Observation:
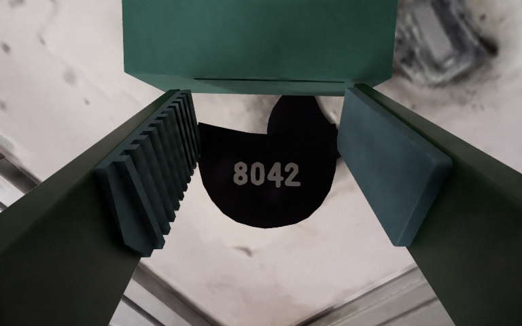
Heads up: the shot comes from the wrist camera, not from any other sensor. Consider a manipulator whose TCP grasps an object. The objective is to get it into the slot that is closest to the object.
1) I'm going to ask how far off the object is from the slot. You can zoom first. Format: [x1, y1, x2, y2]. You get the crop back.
[110, 30, 350, 270]
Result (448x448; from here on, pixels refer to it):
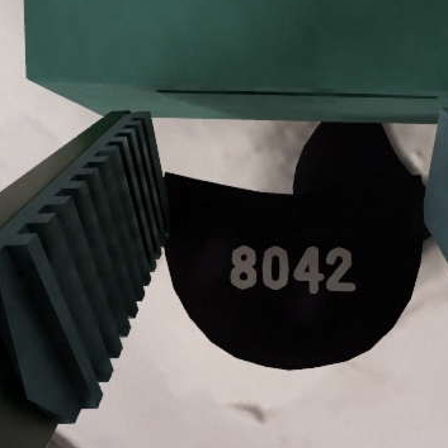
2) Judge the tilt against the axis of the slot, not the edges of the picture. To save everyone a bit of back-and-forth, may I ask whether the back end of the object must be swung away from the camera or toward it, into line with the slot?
Away
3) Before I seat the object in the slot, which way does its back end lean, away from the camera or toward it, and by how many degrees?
Toward the camera, by 10 degrees.
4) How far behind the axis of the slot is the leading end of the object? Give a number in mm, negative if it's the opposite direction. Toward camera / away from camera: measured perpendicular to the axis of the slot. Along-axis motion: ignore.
4.3
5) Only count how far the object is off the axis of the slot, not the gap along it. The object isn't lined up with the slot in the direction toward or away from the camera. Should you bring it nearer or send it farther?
Nearer
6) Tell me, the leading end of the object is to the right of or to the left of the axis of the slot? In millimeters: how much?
0.3 mm left
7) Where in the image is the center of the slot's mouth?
(296, 94)
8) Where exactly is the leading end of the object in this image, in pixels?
(292, 171)
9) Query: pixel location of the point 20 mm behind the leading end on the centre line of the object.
(290, 268)
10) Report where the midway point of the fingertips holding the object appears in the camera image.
(293, 169)
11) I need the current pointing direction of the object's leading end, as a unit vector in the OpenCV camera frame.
[0.03, -1.00, 0.07]
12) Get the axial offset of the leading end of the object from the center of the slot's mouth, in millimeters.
14.4
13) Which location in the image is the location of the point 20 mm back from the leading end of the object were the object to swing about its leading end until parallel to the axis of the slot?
(289, 267)
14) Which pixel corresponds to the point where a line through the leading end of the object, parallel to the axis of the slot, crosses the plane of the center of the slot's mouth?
(294, 99)
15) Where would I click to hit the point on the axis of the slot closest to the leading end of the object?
(294, 169)
